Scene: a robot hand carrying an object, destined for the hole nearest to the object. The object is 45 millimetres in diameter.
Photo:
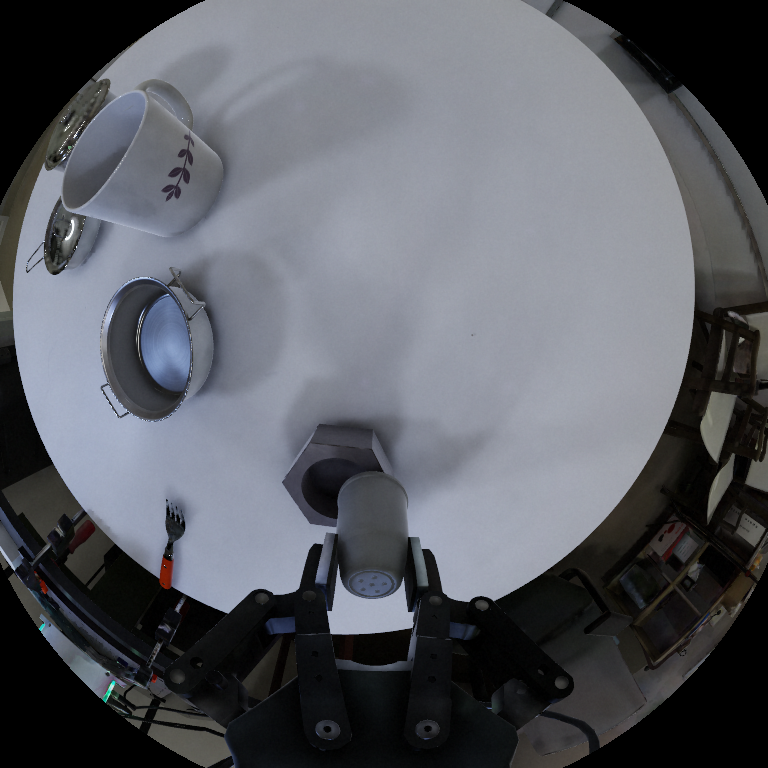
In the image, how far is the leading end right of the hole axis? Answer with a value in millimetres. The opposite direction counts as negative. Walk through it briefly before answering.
Leading end at (372, 500), hole at (338, 490)
Gap along the axis ≈ 4.3 mm
Pushed straight in, it lands at (373, 496)
Its miss has a component of 35.4 px right
Scale that way ≈ 1.52 px/mm
Offset = 35.4 / 1.52 = 23.3 mm
Answer: 23.3
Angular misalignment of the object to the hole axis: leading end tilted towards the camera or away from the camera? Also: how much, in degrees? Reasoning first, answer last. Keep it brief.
Leading end at (372, 500)
50 mm back along its center line: (372, 553)
If it were straight, that would be at (371, 555)
The difference has a component of 1.9 px towards the camera
At about 1.3 px/mm, that's 1.9 / 1.3 = 1.5 mm
Its tail end leans asin(1.5 / 50) = 2° that way, so its leading end points away from the camera
Answer: away, 2 degrees
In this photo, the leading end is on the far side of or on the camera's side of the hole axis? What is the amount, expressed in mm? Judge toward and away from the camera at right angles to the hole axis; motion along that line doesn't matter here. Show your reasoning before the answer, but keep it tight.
Leading end at (372, 500), hole at (338, 490)
Gap along the axis ≈ 4.3 mm
Pushed straight in, it lands at (373, 496)
Its miss has a component of 1.0 px away from the camera
Scale that way ≈ 1.22 px/mm
Offset = 1.0 / 1.22 = 0.8 mm
Answer: far side, 0.8 mm
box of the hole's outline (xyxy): [301, 458, 375, 519]
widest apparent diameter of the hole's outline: 75 px
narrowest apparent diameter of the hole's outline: 60 px
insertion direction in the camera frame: [-0.02, -0.23, 0.97]
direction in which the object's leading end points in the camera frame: [-0.02, -0.20, 0.98]
